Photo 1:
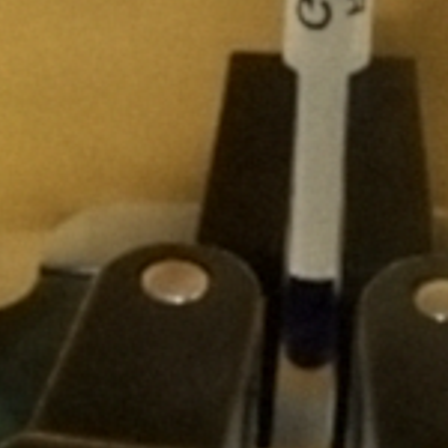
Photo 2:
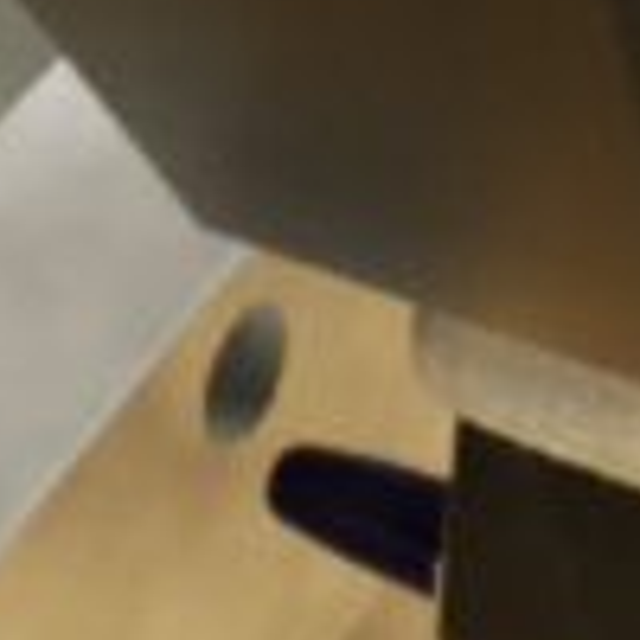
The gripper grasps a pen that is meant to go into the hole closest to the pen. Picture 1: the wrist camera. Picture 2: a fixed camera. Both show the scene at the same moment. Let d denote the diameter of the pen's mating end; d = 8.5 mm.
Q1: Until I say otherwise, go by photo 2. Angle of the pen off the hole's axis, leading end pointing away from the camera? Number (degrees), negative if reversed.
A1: 0
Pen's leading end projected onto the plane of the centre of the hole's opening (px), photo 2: (232, 457)
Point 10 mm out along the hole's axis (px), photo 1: (292, 352)

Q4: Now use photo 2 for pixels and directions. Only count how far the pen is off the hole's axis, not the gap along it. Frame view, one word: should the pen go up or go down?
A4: up

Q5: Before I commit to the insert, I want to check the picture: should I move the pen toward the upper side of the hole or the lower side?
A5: Move it toward the upper side in the picture.
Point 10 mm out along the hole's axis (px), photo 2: (370, 423)
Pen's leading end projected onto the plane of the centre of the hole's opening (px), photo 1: (306, 386)
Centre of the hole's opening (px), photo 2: (246, 375)
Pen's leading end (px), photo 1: (308, 362)
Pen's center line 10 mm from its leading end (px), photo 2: (399, 524)

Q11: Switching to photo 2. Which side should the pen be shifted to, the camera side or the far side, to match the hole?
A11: The camera side, 3 mm.

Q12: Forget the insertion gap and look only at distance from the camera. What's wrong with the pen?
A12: Too far from the camera.
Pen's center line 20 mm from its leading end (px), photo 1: (318, 217)
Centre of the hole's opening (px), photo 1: (287, 419)
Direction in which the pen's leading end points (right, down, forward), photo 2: [-0.88, -0.37, 0.28]
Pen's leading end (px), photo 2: (276, 475)
